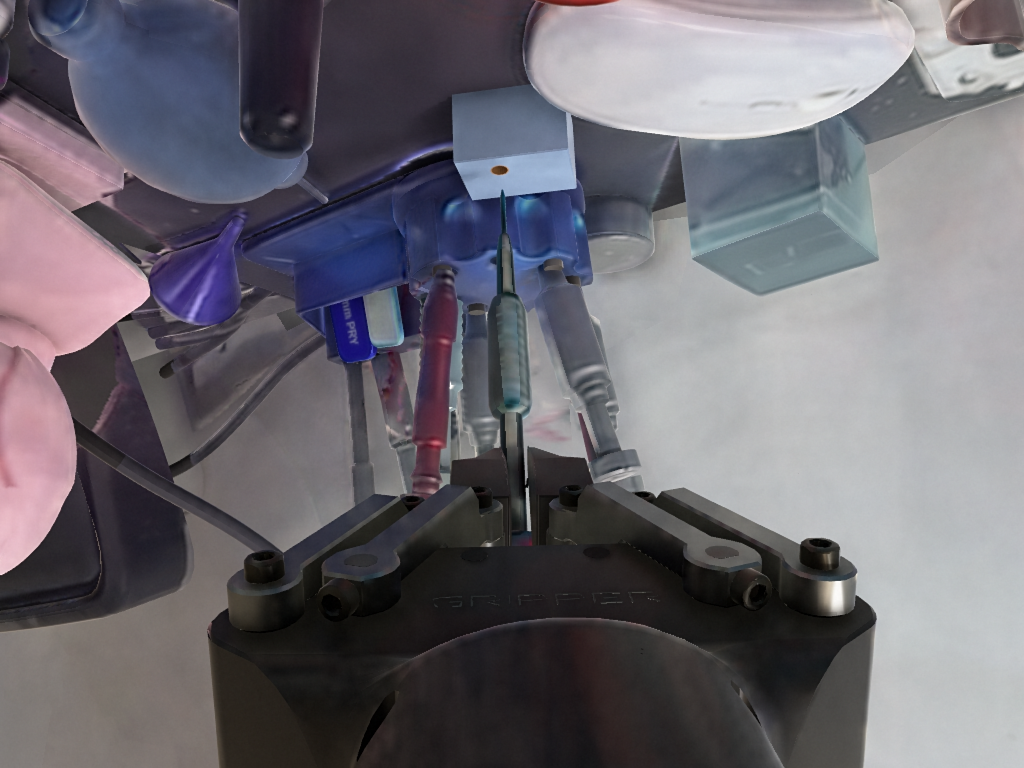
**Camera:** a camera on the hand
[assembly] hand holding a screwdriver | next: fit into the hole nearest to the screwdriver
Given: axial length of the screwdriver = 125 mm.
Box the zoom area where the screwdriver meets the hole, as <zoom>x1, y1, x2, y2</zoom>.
<zoom>400, 120, 570, 290</zoom>
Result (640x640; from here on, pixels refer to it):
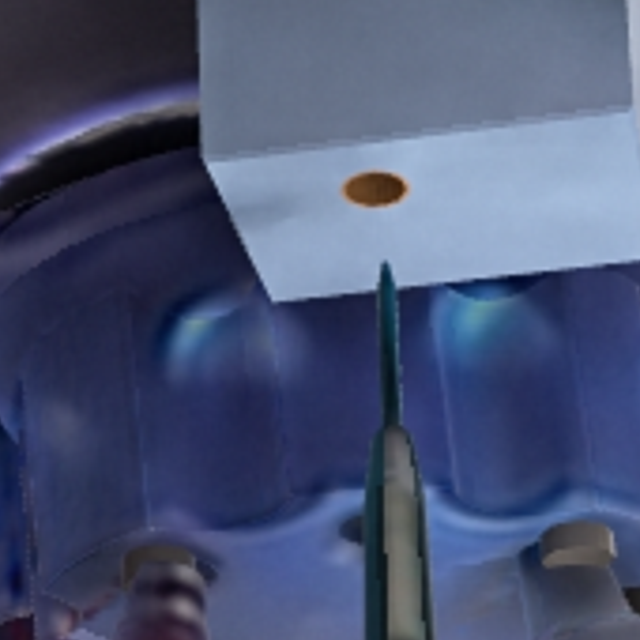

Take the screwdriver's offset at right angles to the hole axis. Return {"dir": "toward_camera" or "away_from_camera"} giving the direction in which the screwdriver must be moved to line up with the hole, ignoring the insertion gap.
{"dir": "away_from_camera"}

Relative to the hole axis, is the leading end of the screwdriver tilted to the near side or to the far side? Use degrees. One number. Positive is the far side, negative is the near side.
+15

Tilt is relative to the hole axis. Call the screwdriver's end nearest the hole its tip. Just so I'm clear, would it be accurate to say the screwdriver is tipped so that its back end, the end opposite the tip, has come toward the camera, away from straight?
Yes

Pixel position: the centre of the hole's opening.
[375, 189]

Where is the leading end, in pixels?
[385, 263]

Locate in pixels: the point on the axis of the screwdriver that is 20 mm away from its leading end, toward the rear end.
[394, 453]

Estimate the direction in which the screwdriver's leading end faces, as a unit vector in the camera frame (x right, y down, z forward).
[-0.04, -0.88, 0.48]

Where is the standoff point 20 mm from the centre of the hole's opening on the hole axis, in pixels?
[383, 405]

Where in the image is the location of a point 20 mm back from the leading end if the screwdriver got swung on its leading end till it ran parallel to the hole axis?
[394, 485]

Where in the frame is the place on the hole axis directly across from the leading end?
[379, 284]

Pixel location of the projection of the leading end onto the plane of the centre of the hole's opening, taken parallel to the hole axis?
[381, 167]
